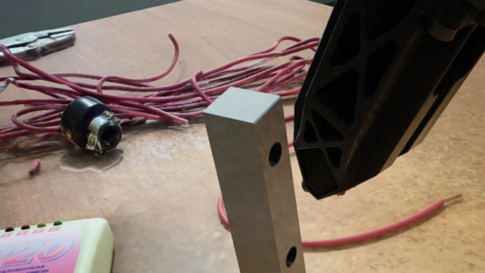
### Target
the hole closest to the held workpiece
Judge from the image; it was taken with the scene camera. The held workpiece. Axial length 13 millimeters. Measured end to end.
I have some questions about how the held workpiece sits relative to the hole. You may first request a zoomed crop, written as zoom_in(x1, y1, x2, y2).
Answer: zoom_in(230, 100, 360, 230)
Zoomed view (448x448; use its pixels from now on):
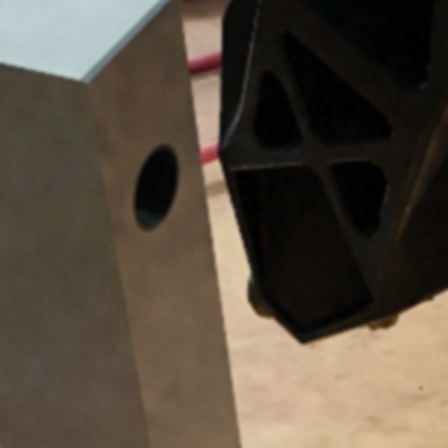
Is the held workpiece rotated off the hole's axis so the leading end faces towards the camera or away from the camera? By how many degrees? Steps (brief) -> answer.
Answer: If it were straight, the held workpiece would be seen about 66° from end-on
It's seen about 64° from end-on
Its rear end leans 66 - 64 = 2° towards the camera, so its leading end points away from the camera
Final answer: Away, 2 deg
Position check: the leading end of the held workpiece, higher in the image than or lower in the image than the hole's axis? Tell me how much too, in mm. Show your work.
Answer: Leading end at (254, 282), hole at (156, 187)
Gap along the axis ≈ 11.7 mm
Pushed straight in, it lands at (139, 251)
Its miss has a component of 65.6 px down in the image
Scale that way ≈ 11.03 px/mm
Offset = 65.6 / 11.03 = 5.9 mm
Final answer: Lower, 5.9 mm
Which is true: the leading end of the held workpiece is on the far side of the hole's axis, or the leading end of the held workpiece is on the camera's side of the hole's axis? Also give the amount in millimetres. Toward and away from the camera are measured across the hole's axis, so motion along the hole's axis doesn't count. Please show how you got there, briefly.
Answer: Leading end at (254, 282), hole at (156, 187)
Gap along the axis ≈ 11.7 mm
Pushed straight in, it lands at (139, 251)
Its miss has a component of 0.4 px towards the camera
Scale that way ≈ 5.16 px/mm
Offset = 0.4 / 5.16 = 0.1 mm
Final answer: Camera's side, 0.1 mm
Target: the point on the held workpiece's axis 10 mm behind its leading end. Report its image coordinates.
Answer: (358, 307)
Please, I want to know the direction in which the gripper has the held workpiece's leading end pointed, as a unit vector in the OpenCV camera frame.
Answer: [-0.82, -0.17, 0.55]
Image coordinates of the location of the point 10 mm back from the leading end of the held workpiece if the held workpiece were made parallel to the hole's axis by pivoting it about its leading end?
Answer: (359, 311)
